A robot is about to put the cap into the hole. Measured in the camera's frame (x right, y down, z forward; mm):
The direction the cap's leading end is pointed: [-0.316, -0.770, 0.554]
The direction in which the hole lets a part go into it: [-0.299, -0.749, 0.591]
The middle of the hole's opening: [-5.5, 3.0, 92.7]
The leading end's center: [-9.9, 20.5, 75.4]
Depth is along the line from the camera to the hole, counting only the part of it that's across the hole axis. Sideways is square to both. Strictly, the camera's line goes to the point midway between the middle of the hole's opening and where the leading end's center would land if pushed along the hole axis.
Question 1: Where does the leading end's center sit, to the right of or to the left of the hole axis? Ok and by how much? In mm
11 mm left

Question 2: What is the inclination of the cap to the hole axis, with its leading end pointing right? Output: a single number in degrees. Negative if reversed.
-1

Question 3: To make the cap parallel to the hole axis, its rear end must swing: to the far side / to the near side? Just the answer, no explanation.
near side

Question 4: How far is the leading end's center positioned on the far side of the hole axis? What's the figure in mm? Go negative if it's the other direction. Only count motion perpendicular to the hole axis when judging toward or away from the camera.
-4
